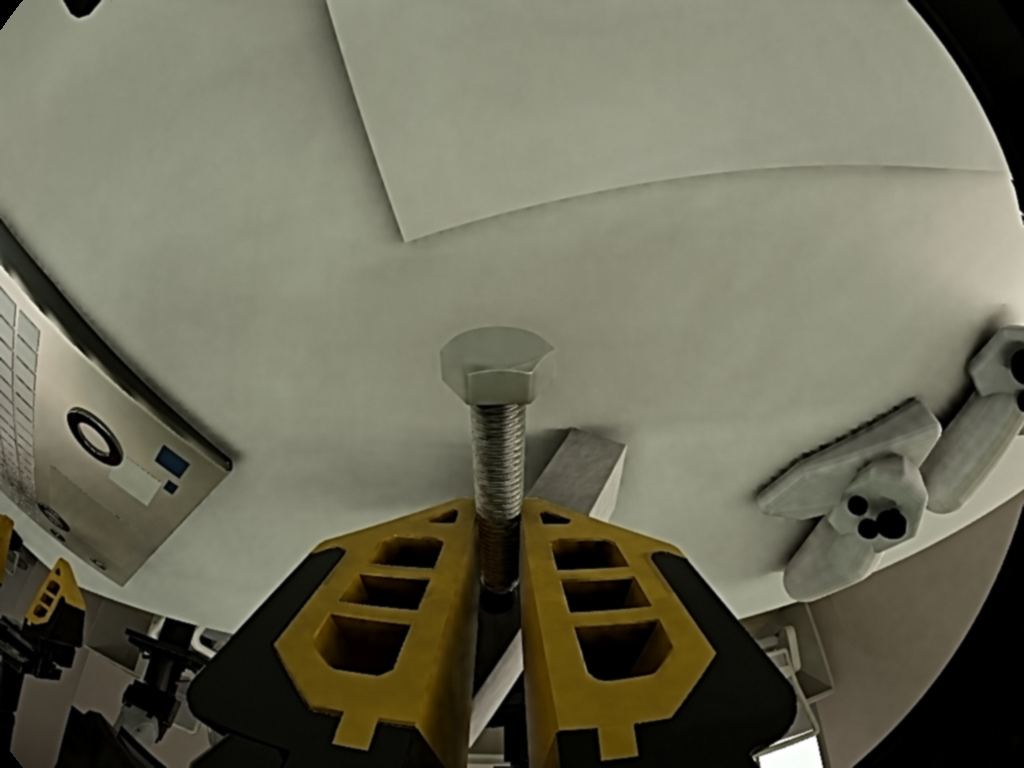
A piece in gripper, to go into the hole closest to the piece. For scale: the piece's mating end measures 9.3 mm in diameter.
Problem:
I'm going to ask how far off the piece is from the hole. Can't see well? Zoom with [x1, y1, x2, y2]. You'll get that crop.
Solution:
[410, 490, 600, 680]
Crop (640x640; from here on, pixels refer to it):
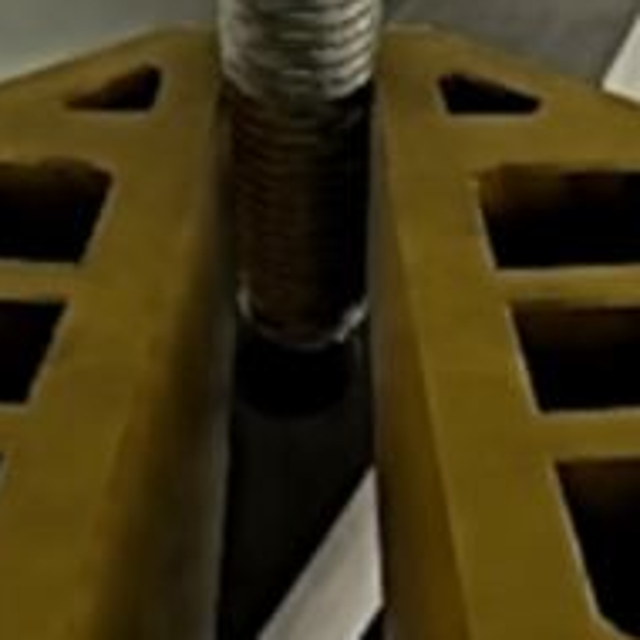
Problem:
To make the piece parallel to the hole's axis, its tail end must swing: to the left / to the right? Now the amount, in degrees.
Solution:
5.1° left
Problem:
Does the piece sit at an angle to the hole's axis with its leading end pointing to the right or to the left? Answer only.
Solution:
Left
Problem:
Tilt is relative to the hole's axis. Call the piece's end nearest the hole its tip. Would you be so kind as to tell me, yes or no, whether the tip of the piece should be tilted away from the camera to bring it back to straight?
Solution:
Yes
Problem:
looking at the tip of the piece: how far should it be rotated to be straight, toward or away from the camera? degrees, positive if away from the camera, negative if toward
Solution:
+7.1°
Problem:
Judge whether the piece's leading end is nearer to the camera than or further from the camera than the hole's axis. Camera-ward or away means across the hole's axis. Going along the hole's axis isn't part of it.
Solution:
Further
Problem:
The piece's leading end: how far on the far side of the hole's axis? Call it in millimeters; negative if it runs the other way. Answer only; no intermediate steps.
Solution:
2
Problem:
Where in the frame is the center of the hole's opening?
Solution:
[289, 354]
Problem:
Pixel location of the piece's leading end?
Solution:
[304, 303]
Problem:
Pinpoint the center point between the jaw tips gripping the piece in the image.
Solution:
[304, 88]
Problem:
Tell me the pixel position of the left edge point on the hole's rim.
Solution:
[220, 365]
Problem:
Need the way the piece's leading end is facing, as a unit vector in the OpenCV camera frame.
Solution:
[-0.01, 0.87, 0.50]
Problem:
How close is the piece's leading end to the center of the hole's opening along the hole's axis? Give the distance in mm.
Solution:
5 mm
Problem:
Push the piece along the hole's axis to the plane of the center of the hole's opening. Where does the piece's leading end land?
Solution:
[309, 329]
